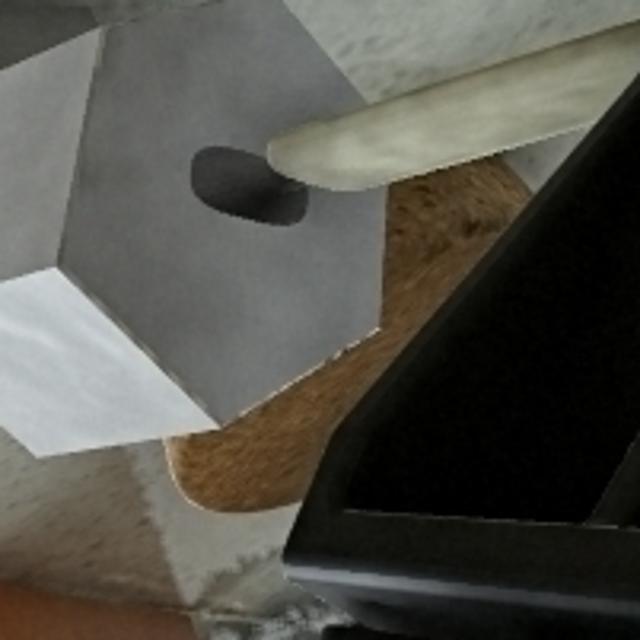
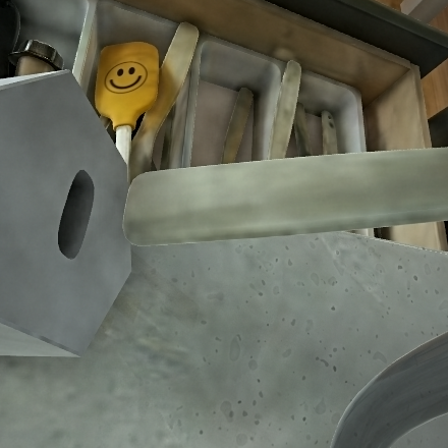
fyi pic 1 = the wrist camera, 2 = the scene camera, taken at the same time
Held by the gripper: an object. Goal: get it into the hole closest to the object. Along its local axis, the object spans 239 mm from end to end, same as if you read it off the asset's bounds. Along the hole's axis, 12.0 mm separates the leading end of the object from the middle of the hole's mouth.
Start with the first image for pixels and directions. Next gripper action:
It's lined up and straight, so guide it straight in.

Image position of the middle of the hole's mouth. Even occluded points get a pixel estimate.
(251, 186)

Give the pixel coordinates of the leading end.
(307, 166)

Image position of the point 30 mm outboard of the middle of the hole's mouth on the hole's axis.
(402, 140)

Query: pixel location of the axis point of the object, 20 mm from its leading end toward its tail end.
(410, 135)

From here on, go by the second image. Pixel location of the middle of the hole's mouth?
(77, 212)

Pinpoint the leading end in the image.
(129, 209)

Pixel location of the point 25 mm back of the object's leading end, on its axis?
(244, 199)

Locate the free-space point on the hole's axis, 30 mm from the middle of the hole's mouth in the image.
(210, 204)

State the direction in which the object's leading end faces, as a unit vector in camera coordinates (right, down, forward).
[-0.98, 0.07, 0.18]

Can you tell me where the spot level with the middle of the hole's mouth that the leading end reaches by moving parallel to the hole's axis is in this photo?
(78, 212)

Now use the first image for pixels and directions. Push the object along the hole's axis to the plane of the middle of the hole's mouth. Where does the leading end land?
(250, 184)

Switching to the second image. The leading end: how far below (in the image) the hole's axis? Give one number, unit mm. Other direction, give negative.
-0.1
